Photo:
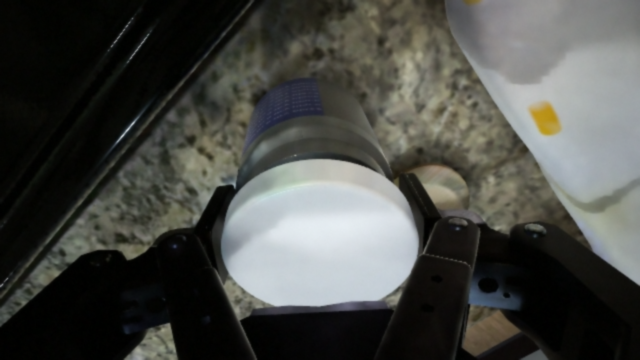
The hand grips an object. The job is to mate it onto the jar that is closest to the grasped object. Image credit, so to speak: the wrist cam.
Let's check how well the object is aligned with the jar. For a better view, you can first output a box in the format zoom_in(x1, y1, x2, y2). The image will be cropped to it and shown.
zoom_in(160, 80, 440, 360)
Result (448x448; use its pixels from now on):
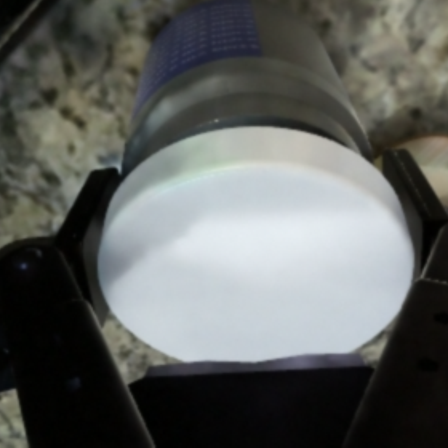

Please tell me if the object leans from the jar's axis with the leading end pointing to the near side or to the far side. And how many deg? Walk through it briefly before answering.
If it were straight, the object would be seen about 39° from end-on
It's seen about 47° from end-on
Its back end leans 47 - 39 = 8° to the far side, so its leading end points to the near side
Answer: 8° to the near side

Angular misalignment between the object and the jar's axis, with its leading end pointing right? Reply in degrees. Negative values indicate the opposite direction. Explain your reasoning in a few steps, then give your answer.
Leading end at [255, 247]
10 mm back along its center line: [256, 282]
If it were straight, that would be at [258, 278]
The difference has a component of 2.7 px left
At about 4.86 px/mm, that's 2.7 / 4.86 = 0.6 mm
Its back end leans asin(0.6 / 10) = 3° that way, so its leading end points right
Answer: 3

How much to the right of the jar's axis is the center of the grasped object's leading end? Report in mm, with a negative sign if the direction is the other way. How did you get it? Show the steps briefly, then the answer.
Leading end at [255, 247], jar at [253, 229]
Gap along the axis ≈ 5.6 mm
Pushed straight on, it lands at [254, 231]
Its miss has a component of 0.7 px right
Scale that way ≈ 4.4 px/mm
Offset = 0.7 / 4.4 = 0.2 mm
Answer: 0.2
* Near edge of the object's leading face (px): [243, 124]
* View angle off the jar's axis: 38°
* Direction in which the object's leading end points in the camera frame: [-0.01, -0.63, 0.78]
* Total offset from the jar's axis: 0.4 mm
